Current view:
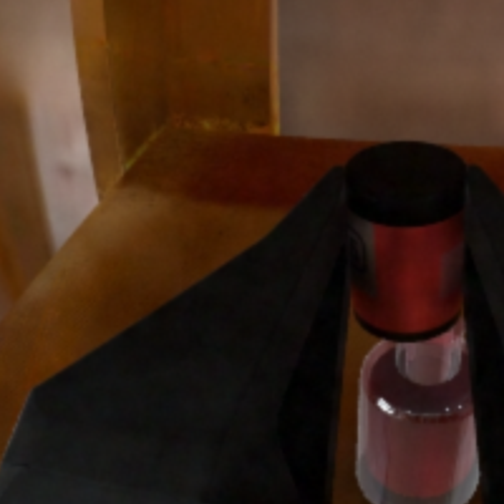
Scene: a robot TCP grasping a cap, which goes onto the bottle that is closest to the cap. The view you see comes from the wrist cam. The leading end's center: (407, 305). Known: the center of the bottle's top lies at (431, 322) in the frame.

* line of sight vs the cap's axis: 49°

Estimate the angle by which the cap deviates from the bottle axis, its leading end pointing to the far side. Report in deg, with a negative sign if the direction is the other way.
+2

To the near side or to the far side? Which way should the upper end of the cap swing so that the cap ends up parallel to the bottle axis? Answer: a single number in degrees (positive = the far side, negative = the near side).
+2
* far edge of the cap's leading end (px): (410, 272)
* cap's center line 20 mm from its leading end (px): (406, 222)

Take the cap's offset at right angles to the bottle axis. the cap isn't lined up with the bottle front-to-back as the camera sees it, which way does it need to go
forward, toward the camera

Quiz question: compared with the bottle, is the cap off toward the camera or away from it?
Away from it
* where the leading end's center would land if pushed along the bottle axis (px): (406, 313)
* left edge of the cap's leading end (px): (352, 302)

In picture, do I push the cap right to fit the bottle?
Yes

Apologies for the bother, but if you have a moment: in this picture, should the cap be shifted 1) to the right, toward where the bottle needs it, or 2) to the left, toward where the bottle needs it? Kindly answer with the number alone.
1
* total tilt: 3°
